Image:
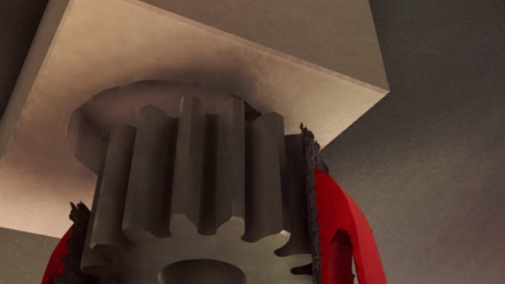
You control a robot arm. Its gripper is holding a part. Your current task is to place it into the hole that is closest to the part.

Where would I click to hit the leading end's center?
(207, 164)
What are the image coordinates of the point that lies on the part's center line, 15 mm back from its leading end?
(204, 229)
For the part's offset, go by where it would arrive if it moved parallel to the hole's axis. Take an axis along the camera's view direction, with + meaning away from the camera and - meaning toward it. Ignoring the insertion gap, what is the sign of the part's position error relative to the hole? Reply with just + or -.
-
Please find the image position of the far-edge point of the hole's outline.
(170, 193)
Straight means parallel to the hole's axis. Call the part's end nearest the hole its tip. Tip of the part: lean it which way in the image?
Left
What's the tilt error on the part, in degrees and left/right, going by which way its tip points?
2° right
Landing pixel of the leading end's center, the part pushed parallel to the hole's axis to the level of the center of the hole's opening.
(208, 133)
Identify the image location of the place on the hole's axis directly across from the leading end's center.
(168, 174)
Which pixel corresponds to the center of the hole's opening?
(170, 144)
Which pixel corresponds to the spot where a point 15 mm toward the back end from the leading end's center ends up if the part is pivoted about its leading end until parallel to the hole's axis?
(207, 232)
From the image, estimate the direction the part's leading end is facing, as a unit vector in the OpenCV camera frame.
[0.01, -0.73, 0.68]
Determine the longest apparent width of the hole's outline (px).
206 px
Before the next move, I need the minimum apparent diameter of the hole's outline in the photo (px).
113 px
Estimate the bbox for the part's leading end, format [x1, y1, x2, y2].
[102, 93, 311, 218]
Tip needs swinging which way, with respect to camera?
Toward the camera.
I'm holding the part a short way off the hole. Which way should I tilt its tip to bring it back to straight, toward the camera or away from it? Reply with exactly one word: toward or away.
toward
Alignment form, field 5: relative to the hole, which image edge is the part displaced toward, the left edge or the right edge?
Right edge
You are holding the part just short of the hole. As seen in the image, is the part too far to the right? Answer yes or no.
Yes
